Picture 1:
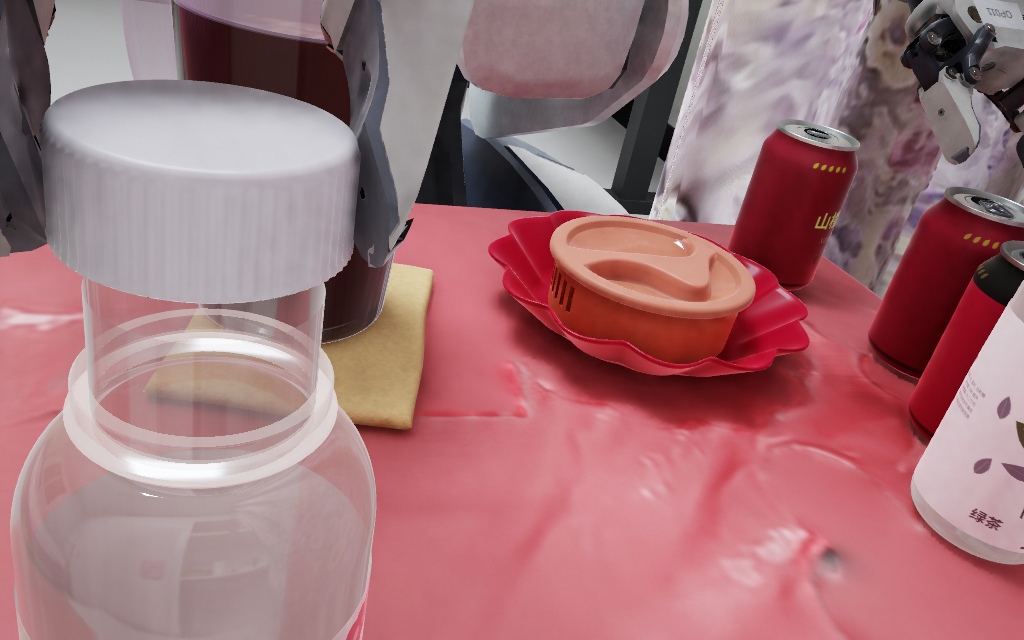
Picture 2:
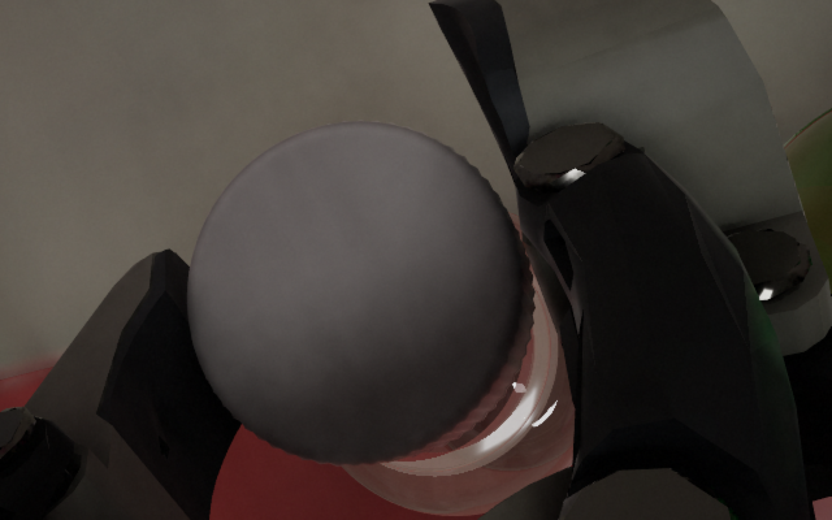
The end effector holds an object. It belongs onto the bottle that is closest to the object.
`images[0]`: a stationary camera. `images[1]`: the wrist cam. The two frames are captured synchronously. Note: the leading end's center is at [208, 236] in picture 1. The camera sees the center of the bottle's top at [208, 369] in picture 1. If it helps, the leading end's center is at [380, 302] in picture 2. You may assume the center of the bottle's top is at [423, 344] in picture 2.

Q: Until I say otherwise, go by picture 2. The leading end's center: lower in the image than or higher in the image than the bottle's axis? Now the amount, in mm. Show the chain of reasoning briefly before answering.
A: Leading end at [380, 302], bottle at [423, 344]
Gap along the axis ≈ 26.6 mm
Pushed straight on, it lands at [419, 322]
Its miss has a component of 22.8 px up in the image
Scale that way ≈ 5.94 px/mm
Offset = 22.8 / 5.94 = 3.8 mm
=> 3.8 mm higher
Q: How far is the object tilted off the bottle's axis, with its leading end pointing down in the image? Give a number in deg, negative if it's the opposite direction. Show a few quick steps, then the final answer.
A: Leading end at [380, 302]
10 mm back along its center line: [361, 293]
If it were straight, that would be at [361, 292]
The difference has a component of 0.9 px down in the image
At about 7.85 px/mm, that's 0.9 / 7.85 = 0.1 mm
Its rear end leans asin(0.1 / 10) = 1° that way, so its leading end points up in the image
=> -1
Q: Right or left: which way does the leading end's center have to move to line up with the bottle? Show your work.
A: Leading end at [380, 302], bottle at [423, 344]
Gap along the axis ≈ 26.6 mm
Pushed straight on, it lands at [419, 322]
Its miss has a component of 4.7 px left
Scale that way ≈ 5.83 px/mm
Offset = 4.7 / 5.83 = 0.8 mm
=> right
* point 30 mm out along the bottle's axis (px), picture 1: [211, 204]
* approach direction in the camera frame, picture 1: [-0.19, 0.86, 0.48]
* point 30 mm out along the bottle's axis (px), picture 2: [379, 327]
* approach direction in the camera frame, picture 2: [0.20, 0.17, 0.96]
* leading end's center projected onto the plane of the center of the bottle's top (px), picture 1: [206, 382]
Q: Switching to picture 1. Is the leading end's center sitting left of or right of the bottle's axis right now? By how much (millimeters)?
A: 0.2 mm left
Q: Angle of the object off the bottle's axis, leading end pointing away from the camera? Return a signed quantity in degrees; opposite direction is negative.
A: -1
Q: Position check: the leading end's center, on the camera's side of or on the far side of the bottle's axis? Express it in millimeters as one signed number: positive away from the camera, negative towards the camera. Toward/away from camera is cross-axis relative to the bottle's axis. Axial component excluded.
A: -3.9
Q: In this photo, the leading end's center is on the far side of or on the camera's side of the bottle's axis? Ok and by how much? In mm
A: 3.9 mm to the camera's side
